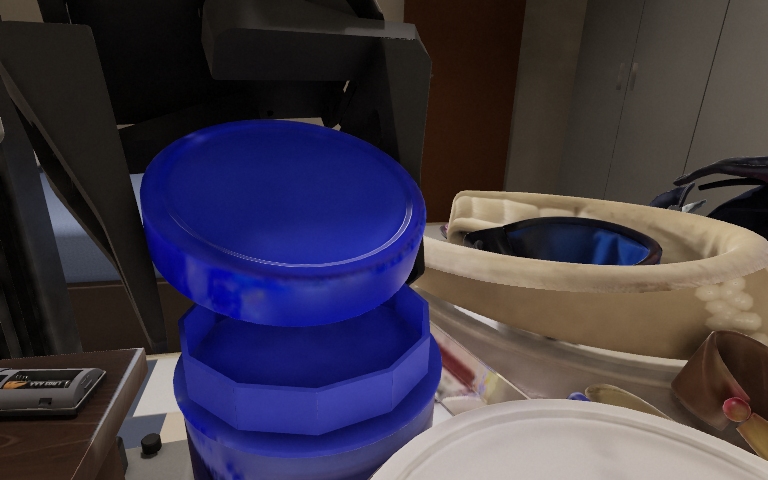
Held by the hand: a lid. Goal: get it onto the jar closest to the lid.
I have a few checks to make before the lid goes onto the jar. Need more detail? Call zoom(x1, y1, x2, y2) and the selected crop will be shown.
zoom(110, 60, 530, 480)
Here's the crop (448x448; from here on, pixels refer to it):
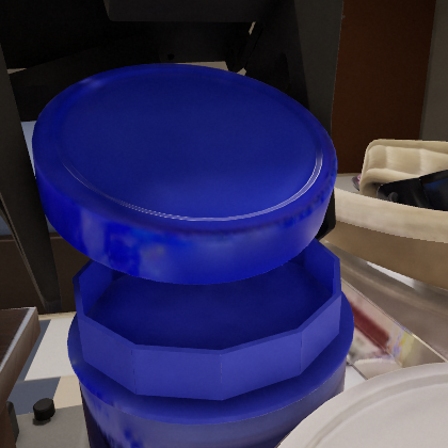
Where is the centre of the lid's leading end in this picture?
(193, 175)
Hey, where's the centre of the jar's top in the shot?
(213, 267)
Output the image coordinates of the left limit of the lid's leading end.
(38, 166)
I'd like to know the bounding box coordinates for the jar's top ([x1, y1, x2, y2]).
[72, 215, 341, 353]
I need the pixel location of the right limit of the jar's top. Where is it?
(339, 258)
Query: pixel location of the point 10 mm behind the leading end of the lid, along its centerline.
(196, 145)
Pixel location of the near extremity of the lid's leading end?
(187, 286)
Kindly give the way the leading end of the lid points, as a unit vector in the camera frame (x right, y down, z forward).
[-0.20, 0.76, 0.62]
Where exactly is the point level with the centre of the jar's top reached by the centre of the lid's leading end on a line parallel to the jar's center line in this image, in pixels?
(196, 245)
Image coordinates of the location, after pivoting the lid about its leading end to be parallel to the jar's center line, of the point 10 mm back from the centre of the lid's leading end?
(191, 139)
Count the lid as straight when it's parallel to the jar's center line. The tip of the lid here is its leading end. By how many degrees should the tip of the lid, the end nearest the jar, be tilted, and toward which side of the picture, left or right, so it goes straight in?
7° to the right
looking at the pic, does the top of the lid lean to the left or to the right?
right
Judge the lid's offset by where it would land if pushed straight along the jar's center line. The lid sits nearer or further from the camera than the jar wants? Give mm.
Further, 13 mm.
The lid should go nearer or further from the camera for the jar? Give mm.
Nearer, 13 mm.
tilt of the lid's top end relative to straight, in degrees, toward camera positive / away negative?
+20°
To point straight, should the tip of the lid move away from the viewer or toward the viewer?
toward
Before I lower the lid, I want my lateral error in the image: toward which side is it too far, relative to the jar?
The left.
